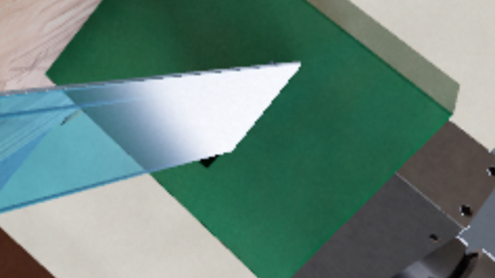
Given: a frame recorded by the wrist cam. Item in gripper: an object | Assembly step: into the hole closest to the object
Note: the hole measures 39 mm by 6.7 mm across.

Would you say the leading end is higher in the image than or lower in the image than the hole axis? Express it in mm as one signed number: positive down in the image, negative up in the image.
-4.0
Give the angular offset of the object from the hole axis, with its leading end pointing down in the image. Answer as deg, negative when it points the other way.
6
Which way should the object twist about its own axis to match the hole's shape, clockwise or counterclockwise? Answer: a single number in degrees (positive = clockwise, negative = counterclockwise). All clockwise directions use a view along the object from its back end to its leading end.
3
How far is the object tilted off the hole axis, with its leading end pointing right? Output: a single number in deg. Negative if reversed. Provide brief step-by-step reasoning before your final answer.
Leading end at (265, 106)
50 mm back along its center line: (194, 120)
If it were straight, that would be at (221, 147)
The difference has a component of 27.6 px left
At about 4.2 px/mm, that's 27.6 / 4.2 = 6.6 mm
Its back end leans asin(6.6 / 50) = 8° that way, so its leading end points right
=> 8
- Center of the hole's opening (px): (238, 115)
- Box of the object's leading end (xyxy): [231, 62, 300, 149]
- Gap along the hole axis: 2.5 mm
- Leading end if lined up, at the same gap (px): (236, 116)
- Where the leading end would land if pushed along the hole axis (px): (266, 105)
